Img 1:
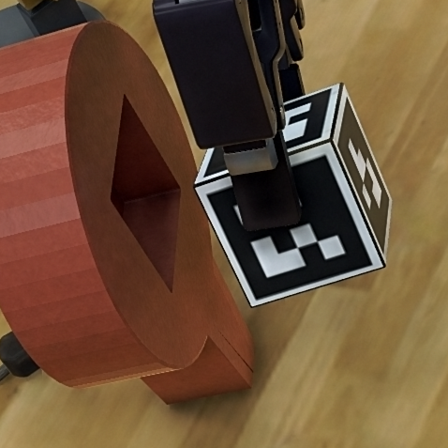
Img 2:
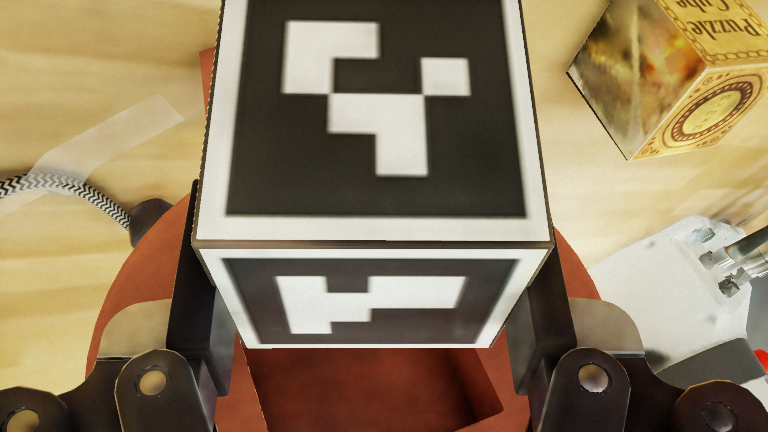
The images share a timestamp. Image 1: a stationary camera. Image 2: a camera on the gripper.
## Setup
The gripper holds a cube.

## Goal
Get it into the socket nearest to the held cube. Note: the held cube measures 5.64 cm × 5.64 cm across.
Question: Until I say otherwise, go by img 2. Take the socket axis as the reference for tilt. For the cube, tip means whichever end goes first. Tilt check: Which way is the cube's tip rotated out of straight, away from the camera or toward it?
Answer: The tip is rotated 5° away from the camera.
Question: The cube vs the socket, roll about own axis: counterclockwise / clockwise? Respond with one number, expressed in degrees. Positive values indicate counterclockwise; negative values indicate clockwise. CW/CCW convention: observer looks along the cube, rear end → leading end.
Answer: -21
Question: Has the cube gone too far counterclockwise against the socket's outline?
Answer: No
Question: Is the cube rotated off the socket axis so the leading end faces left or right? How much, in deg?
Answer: Right, 1°
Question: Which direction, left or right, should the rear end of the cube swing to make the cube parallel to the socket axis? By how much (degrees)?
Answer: Right, 1°
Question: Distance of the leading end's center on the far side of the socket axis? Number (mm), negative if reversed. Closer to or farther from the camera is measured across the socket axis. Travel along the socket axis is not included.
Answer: 17.4
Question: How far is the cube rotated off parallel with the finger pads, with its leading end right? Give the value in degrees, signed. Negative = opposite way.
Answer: 0
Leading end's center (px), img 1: (232, 215)
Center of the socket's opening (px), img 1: (148, 193)
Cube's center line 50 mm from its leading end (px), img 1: (348, 177)
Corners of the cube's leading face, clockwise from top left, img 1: (214, 126), (267, 241), (250, 309), (191, 186)
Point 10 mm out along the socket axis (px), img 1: (170, 188)
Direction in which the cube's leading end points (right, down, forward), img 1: [-0.91, 0.28, 0.32]
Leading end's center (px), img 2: (368, 236)
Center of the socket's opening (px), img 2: (359, 348)
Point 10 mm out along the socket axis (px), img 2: (360, 334)
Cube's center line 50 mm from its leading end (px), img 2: (372, 117)
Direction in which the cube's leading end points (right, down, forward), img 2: [-0.04, 0.45, 0.89]
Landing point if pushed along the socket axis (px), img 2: (364, 289)
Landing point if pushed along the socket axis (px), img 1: (162, 232)
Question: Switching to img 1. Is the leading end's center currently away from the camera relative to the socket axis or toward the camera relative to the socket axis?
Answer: Away
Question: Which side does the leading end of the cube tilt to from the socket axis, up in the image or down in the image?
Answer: Down
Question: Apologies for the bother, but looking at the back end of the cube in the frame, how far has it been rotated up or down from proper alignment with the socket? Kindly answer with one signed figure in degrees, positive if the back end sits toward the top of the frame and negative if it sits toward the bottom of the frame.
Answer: +5°
